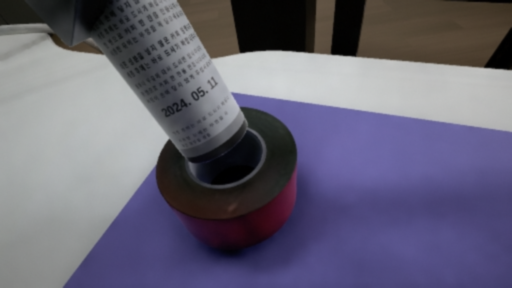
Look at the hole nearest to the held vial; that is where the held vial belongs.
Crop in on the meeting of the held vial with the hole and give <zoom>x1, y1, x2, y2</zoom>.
<zoom>80, 0, 350, 270</zoom>
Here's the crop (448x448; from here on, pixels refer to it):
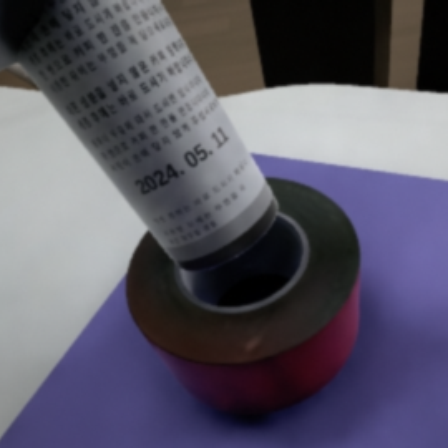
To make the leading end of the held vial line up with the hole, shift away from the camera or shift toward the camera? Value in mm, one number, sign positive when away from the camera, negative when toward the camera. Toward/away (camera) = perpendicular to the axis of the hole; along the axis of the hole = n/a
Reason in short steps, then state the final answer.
Bottom at (229, 235), hole at (240, 254)
Gap along the axis ≈ 7.9 mm
Pushed straight in, it lands at (238, 260)
Its miss has a component of 4.7 px toward the camera
Scale that way ≈ 3.42 px/mm
Offset = 4.7 / 3.42 = 1.4 mm
=> 1.4
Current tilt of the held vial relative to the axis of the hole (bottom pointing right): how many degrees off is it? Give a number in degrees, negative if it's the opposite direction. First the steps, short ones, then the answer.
Bottom at (229, 235)
30 mm back along its center line: (139, 102)
If it were straight, that would be at (186, 104)
The difference has a component of 46.9 px left
At about 6.22 px/mm, that's 46.9 / 6.22 = 7.5 mm
Its tail end leans asin(7.5 / 30) = 14° that way, so its bottom points right
=> 14
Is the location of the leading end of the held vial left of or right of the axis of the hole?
left
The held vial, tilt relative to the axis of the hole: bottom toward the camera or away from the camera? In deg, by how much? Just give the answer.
toward, 22°
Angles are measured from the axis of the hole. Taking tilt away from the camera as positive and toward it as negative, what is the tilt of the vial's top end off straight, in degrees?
+22°
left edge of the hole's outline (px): (180, 273)
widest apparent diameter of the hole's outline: 123 px
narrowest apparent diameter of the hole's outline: 91 px
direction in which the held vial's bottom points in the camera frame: [0.46, 0.77, 0.45]
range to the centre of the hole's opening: 9.9 cm
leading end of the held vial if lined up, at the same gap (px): (232, 229)
